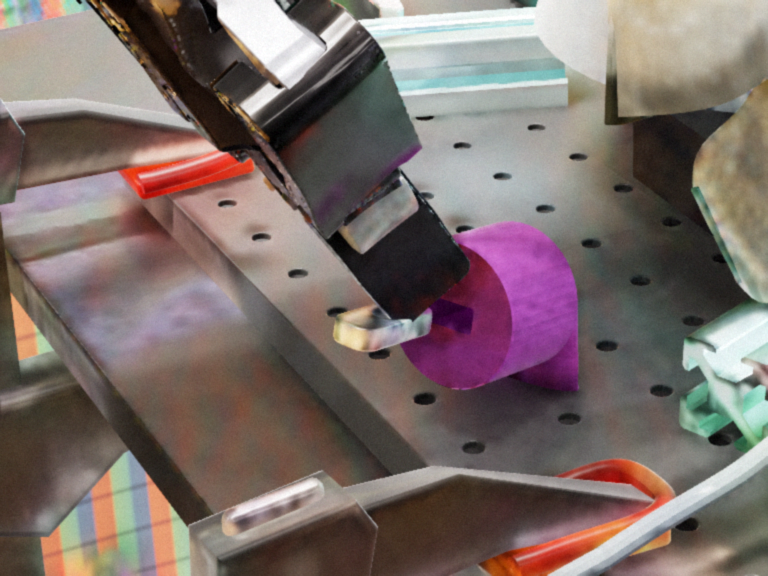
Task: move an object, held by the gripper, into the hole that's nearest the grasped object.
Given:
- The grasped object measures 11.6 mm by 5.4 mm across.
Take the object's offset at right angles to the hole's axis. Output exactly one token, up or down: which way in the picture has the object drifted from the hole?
up
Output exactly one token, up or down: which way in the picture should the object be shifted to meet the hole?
down
